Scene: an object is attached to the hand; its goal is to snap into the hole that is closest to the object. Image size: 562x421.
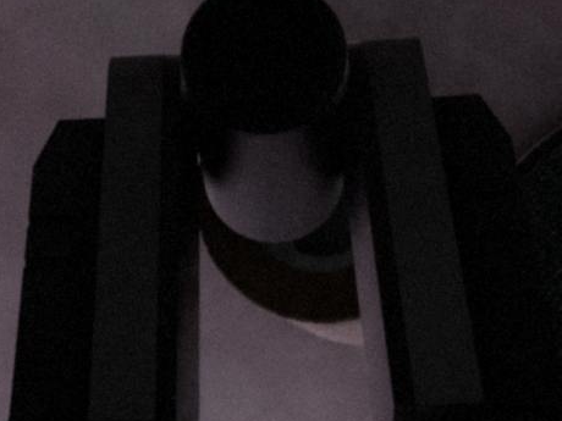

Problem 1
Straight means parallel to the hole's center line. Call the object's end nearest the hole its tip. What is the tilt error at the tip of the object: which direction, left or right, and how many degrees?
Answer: Left, 9°

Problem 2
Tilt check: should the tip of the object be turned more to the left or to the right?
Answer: right

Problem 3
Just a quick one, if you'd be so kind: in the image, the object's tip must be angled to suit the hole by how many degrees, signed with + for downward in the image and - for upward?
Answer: -2°

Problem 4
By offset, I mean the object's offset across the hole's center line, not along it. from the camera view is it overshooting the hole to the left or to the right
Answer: to the left

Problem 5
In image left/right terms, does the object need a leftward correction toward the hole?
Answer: No

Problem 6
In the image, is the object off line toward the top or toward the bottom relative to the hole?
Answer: Toward the bottom

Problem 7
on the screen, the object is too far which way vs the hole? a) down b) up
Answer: a

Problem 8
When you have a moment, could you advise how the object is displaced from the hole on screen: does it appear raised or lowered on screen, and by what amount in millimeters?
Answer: Lowered, 2.1 mm
